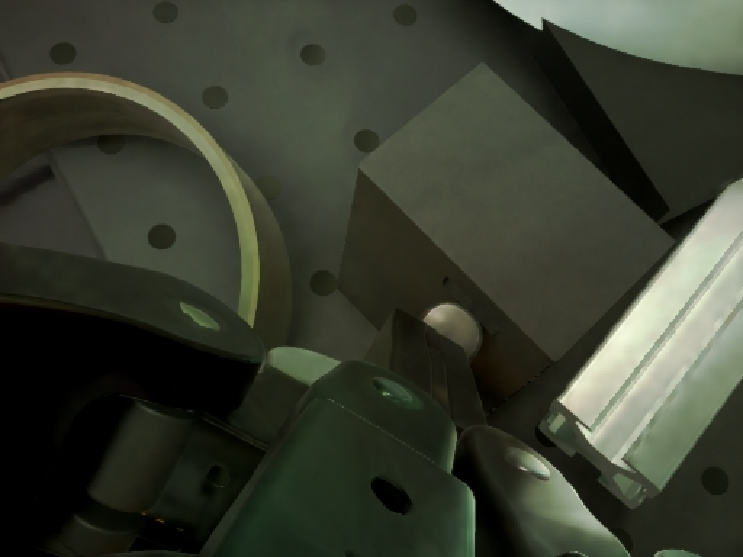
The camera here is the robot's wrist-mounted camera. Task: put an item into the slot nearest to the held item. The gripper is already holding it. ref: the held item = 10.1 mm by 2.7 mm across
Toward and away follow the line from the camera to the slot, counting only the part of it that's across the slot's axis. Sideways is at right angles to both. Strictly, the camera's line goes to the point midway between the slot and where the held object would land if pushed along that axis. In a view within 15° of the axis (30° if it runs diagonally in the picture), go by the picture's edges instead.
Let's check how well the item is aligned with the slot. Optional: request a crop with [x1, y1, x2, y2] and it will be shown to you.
[390, 230, 540, 380]
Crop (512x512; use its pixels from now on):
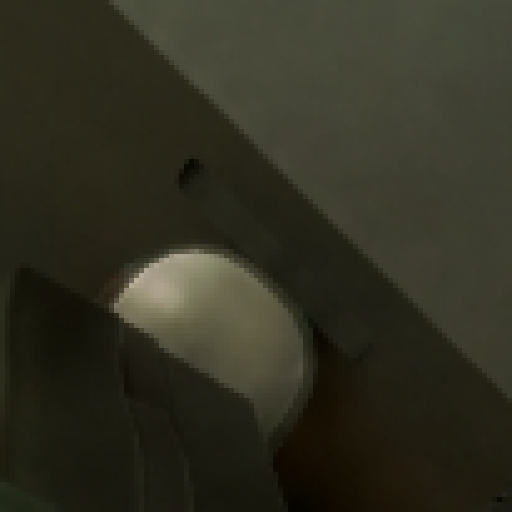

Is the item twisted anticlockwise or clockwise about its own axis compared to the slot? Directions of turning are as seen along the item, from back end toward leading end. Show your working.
Across its leading end, its midline runs from (189, 220) to (328, 331)
Matched to the slot, that would run from (186, 224) to (331, 328)
So it's rolled about 8° clockwise
Answer: clockwise

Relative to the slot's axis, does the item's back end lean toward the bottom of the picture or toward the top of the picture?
down
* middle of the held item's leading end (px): (258, 276)
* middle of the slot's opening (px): (274, 260)
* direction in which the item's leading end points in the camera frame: [0.59, -0.75, 0.30]
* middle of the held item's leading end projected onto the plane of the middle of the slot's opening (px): (284, 252)
